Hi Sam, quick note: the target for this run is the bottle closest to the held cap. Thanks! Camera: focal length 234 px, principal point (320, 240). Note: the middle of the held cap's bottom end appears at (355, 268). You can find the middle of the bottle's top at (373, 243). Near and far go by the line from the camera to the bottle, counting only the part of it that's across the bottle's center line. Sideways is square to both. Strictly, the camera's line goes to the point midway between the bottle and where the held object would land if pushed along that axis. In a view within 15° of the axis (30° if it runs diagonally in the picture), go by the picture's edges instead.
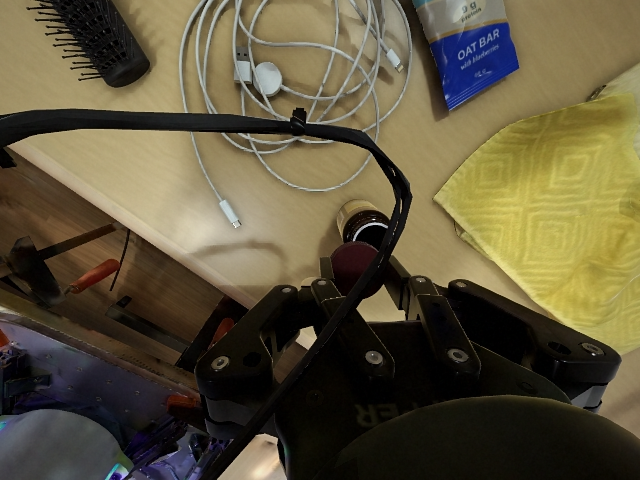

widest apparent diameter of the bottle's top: 44 px
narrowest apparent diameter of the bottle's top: 39 px
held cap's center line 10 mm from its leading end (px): (357, 273)
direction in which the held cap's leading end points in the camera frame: [-0.03, -0.21, 0.98]
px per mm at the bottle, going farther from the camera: 1.1
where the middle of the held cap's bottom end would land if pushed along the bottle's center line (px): (350, 255)
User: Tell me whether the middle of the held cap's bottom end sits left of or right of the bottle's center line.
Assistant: left
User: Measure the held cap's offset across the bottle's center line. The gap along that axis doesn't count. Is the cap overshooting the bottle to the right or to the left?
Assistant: left
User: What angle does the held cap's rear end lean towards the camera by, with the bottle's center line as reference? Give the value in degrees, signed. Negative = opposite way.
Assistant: +5.6
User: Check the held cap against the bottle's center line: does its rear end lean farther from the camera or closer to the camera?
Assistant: closer
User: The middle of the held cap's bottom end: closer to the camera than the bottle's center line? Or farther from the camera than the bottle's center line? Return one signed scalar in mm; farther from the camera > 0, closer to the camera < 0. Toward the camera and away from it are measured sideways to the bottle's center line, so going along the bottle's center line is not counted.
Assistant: +0.1
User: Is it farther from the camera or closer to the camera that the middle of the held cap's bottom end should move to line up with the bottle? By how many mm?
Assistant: closer, 0.1 mm
